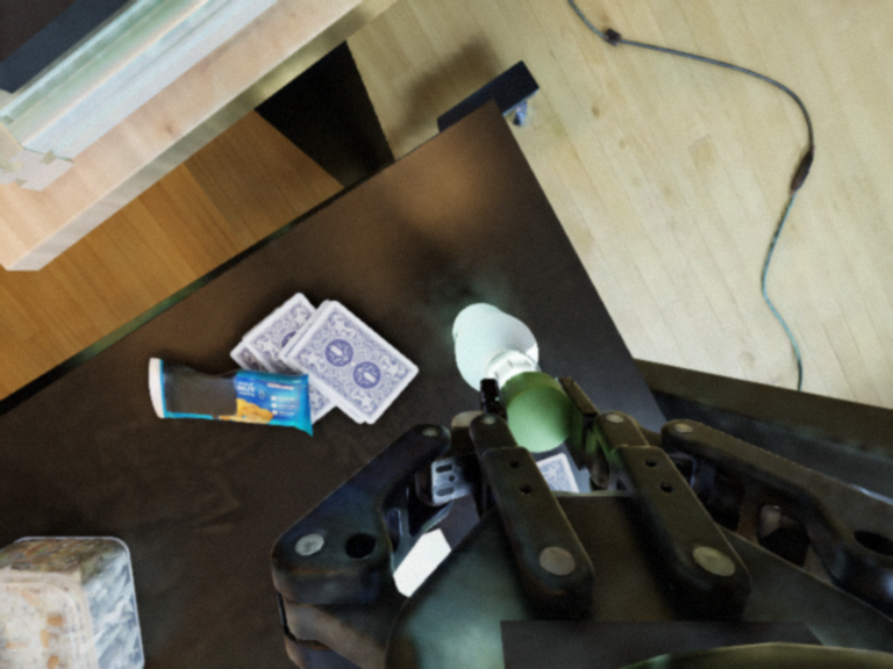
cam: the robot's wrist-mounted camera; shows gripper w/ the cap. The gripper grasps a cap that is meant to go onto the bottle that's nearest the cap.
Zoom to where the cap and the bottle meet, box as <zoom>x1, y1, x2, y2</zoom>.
<zoom>460, 340, 580, 460</zoom>
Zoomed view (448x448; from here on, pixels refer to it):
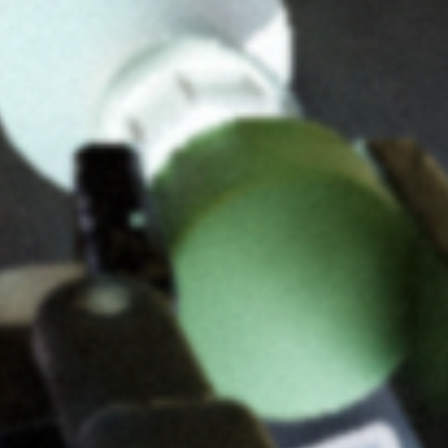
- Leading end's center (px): (260, 232)
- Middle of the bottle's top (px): (225, 185)
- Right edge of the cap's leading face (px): (387, 234)
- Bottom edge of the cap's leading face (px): (253, 347)
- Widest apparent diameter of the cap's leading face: 255 px
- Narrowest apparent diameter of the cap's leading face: 230 px
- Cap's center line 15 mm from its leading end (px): (289, 296)
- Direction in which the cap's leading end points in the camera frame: [0.02, -0.25, 0.97]
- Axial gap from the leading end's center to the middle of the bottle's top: 5.5 mm
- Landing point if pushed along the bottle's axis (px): (248, 215)
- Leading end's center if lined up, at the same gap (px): (236, 200)
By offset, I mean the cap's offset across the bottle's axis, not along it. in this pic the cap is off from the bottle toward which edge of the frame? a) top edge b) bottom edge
b
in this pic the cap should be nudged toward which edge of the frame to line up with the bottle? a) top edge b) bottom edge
a
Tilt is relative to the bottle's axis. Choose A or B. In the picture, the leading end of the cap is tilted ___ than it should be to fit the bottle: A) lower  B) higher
B
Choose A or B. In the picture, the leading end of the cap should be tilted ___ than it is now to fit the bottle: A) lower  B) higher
A
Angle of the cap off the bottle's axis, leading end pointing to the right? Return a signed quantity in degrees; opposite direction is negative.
+2
